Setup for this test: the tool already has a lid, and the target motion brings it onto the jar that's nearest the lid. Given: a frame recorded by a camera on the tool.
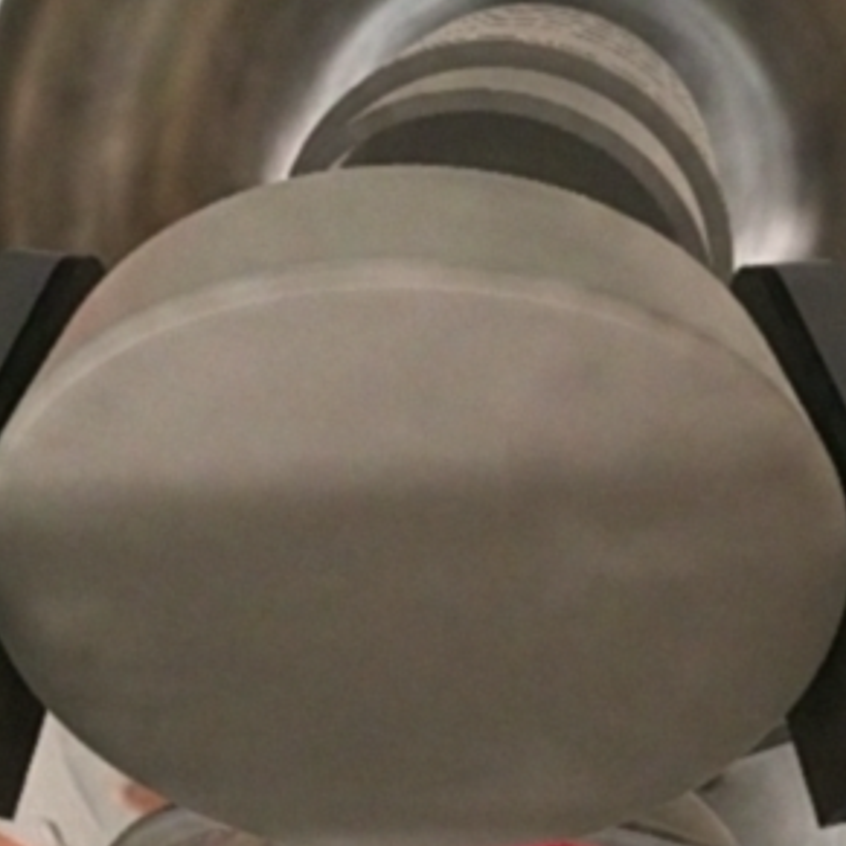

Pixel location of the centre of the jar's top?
(480, 319)

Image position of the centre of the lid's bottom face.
(414, 520)

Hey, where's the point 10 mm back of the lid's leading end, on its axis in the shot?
(411, 630)

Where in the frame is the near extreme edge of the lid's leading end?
(548, 182)

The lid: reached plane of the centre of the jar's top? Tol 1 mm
no

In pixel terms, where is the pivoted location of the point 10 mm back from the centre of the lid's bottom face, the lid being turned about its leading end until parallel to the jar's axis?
(377, 614)

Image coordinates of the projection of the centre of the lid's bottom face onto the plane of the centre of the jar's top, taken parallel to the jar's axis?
(482, 337)

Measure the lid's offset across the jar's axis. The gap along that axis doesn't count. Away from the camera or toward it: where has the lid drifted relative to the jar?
Away from it

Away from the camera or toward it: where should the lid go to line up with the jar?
Toward it

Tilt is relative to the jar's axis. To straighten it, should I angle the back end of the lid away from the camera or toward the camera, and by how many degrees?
Toward the camera, 2.5 degrees

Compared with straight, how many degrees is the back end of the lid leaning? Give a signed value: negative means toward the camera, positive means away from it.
+2.5°

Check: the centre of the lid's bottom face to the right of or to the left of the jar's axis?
right

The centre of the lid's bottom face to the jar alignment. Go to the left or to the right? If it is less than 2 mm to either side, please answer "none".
none

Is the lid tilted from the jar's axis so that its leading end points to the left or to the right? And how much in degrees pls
12.7° left

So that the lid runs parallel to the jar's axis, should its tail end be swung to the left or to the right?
left
